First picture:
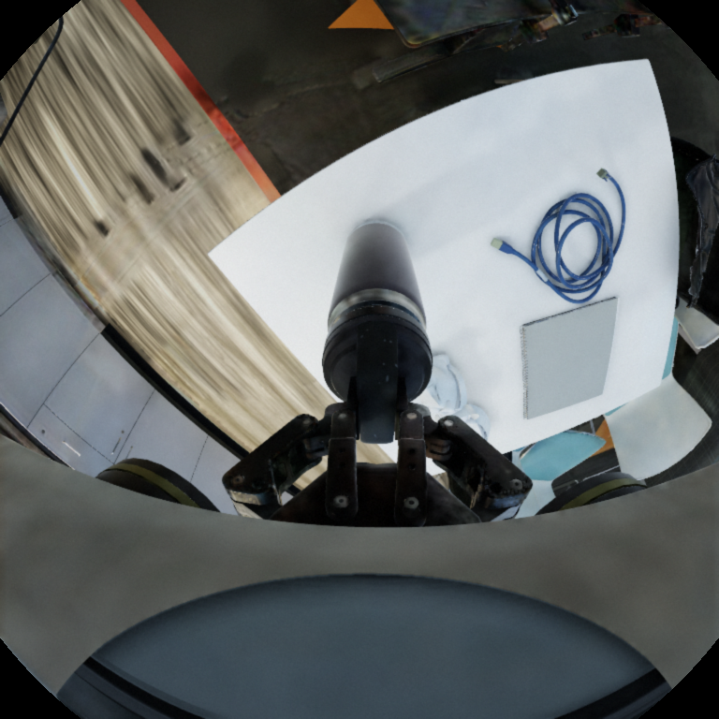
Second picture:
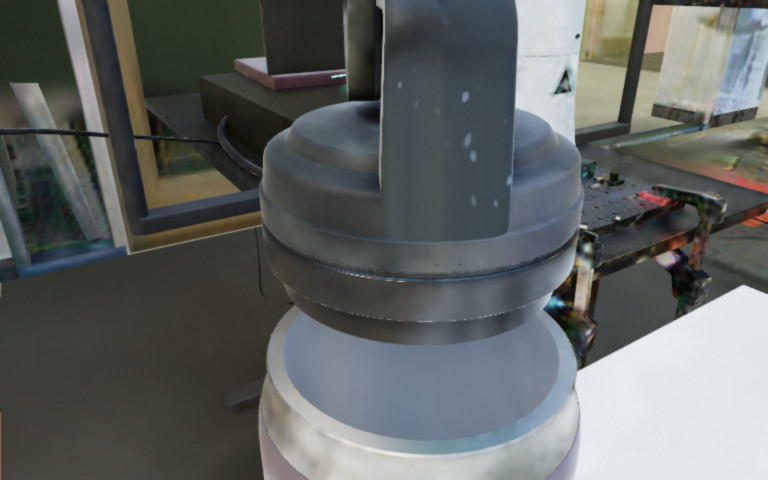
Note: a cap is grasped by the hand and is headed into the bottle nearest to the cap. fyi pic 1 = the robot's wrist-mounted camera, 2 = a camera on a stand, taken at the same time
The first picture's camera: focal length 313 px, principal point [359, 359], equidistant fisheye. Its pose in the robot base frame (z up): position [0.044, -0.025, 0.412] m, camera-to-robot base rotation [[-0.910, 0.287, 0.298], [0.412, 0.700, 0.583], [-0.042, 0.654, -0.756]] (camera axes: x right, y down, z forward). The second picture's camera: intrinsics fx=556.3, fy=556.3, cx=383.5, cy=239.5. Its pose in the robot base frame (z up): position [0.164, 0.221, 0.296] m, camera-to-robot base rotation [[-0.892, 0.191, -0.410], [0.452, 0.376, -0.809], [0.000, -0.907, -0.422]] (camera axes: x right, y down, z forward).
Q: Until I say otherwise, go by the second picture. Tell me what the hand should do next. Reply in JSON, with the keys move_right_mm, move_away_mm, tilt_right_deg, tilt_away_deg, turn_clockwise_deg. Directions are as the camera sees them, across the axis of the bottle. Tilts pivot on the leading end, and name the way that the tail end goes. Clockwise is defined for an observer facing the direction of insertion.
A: {"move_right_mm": 1.2, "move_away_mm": -9.7, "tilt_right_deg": 0, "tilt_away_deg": 0, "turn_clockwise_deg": 0}
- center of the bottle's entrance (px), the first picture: [377, 341]
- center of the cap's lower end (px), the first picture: [377, 344]
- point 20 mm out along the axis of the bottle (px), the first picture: [377, 357]
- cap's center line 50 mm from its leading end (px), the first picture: [377, 393]
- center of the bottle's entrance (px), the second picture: [419, 339]
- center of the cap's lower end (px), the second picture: [416, 266]
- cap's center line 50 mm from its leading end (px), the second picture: [421, 70]
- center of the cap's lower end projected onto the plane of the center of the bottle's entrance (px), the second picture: [415, 318]
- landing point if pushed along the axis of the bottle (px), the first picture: [377, 332]
